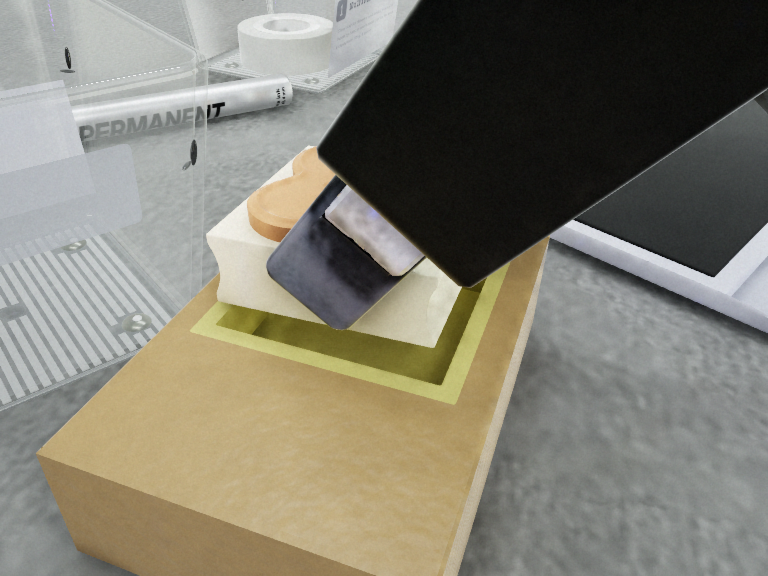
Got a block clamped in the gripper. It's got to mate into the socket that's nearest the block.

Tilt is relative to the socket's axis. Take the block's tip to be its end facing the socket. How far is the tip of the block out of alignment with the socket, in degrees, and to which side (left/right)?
2 degrees, right
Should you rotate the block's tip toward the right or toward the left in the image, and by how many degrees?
Toward the left, 2°
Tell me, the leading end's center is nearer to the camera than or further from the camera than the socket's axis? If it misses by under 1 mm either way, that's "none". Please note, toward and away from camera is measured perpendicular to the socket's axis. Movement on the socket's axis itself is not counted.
further
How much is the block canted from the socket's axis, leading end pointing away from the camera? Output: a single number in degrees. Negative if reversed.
-2
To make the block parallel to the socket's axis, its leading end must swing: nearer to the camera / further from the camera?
further
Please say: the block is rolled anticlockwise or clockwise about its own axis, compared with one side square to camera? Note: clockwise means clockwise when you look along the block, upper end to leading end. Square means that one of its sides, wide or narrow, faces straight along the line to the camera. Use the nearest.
clockwise
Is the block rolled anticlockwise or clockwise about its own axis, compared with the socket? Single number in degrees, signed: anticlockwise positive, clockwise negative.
1
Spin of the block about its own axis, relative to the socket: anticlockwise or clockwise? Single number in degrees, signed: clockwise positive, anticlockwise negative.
-1
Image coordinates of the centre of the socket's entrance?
(367, 286)
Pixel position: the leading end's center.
(362, 264)
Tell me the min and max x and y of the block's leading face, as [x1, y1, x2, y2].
[217, 203, 487, 349]
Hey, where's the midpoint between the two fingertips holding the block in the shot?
(352, 235)
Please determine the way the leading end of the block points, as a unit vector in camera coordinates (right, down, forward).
[0.00, 0.83, 0.56]
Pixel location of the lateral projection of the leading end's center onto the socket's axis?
(367, 279)
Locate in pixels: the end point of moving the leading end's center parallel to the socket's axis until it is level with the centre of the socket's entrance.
(362, 270)
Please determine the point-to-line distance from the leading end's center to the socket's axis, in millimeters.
7 mm
